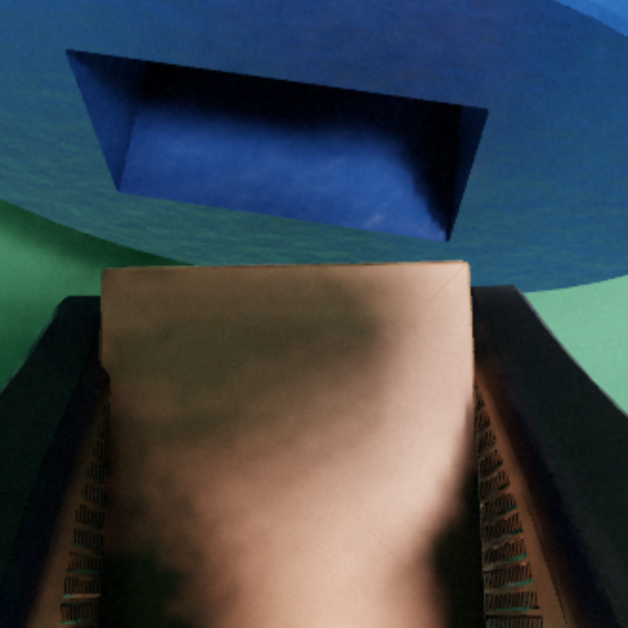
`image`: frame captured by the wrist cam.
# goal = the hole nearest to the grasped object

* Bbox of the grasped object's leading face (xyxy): [99, 260, 469, 274]

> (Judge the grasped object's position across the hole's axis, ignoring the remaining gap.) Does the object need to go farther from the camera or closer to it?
Closer to the camera, by 1.6 mm.
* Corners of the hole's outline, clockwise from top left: [64, 48], [489, 108], [448, 242], [117, 192]
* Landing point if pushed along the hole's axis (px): [305, 167]
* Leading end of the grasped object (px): [289, 268]

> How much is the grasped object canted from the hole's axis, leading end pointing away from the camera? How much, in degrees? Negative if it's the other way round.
-15.1
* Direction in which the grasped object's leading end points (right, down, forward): [-0.02, -0.98, 0.20]

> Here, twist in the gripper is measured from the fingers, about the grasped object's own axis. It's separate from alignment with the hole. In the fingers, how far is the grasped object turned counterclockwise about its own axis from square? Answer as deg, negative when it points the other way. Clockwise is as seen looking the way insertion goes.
+1.4

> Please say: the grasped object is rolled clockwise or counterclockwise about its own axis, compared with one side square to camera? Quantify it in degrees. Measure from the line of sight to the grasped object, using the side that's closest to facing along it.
Counterclockwise, 1.7°
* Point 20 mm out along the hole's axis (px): [241, 362]

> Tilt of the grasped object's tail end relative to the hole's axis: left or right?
Right
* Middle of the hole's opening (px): [277, 156]
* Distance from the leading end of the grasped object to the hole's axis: 3.3 mm
